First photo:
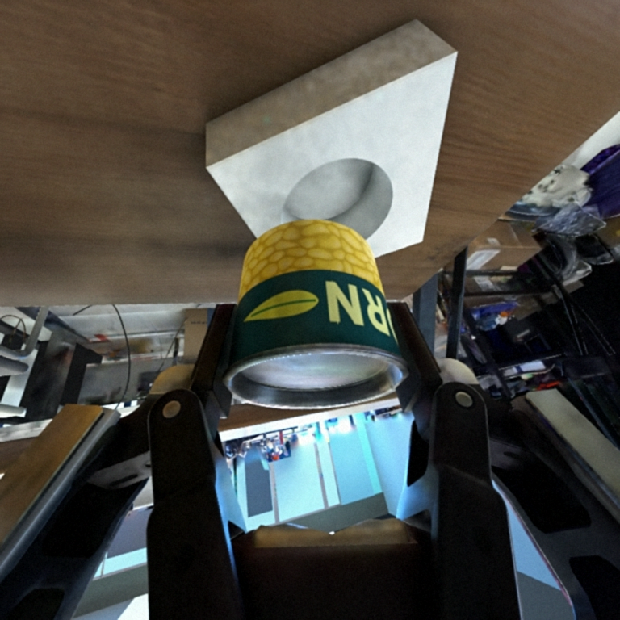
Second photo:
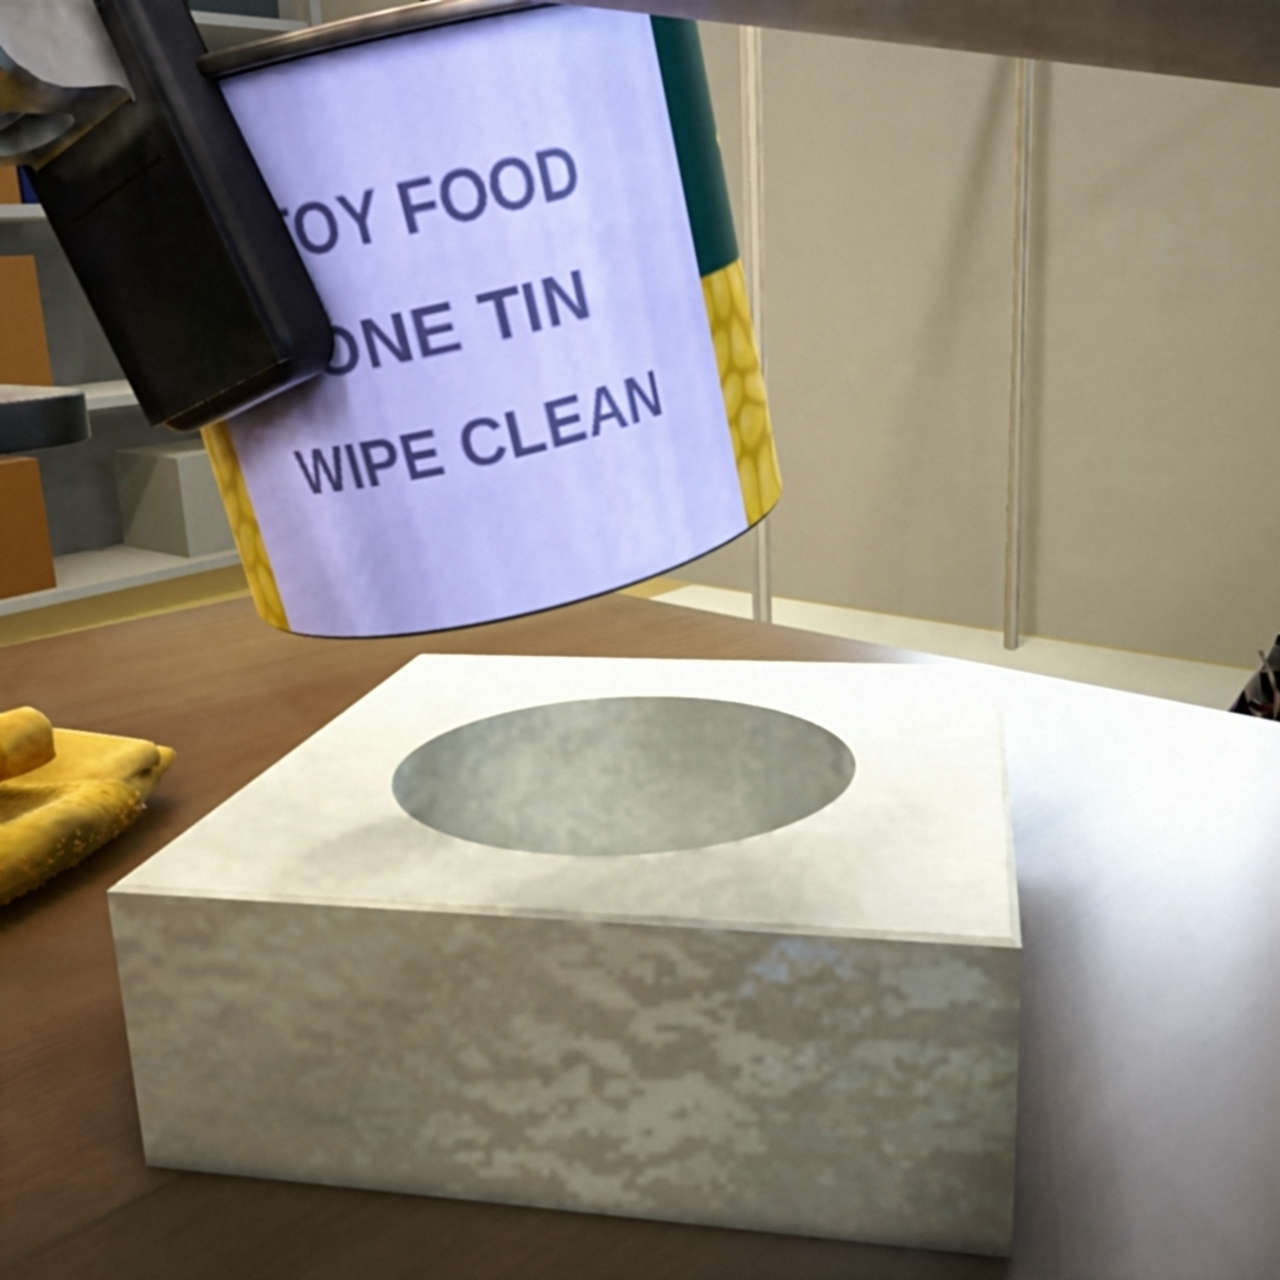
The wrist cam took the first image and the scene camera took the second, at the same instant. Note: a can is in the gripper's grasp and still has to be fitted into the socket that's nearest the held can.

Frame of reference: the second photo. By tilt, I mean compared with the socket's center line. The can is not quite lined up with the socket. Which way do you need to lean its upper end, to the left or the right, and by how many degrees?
To the right, 10°
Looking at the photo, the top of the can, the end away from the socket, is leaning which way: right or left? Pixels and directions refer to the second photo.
left
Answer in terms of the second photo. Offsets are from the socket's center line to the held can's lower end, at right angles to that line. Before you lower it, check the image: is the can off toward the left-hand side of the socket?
Yes
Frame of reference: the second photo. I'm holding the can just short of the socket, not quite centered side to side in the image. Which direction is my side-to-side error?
Leftward.
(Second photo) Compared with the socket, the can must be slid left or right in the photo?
Right
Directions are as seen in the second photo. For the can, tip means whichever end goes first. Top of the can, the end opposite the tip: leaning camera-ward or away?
Camera-ward
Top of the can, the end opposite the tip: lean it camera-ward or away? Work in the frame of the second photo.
Away
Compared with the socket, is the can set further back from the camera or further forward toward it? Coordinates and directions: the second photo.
Further forward
